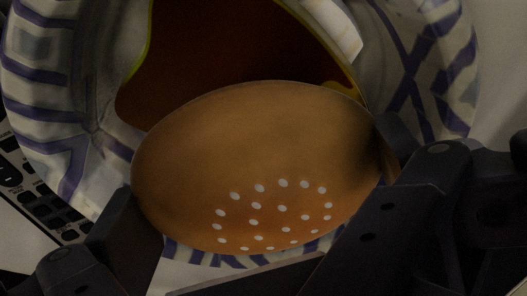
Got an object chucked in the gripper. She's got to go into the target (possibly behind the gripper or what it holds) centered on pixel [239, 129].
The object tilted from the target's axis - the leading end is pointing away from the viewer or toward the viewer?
Toward

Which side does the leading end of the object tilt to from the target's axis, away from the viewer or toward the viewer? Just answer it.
Toward

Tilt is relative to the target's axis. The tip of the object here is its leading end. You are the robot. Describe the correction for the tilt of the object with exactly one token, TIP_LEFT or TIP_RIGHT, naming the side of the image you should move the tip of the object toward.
TIP_RIGHT

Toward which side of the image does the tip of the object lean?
Left

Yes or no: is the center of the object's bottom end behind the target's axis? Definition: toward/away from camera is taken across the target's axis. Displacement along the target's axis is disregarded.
No

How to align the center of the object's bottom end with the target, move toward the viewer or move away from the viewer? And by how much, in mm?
Away, 2 mm

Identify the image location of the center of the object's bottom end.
(257,160)

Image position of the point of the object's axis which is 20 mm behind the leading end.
(268,216)

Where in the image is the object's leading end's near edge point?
(265,74)

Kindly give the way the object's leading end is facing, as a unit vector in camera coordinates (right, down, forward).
[-0.16, -0.76, 0.63]

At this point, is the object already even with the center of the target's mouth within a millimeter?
No

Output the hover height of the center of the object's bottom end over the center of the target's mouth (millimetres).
17 mm

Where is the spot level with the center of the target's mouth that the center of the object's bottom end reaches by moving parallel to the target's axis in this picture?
(257,124)

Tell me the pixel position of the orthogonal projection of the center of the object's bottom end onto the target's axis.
(237,165)
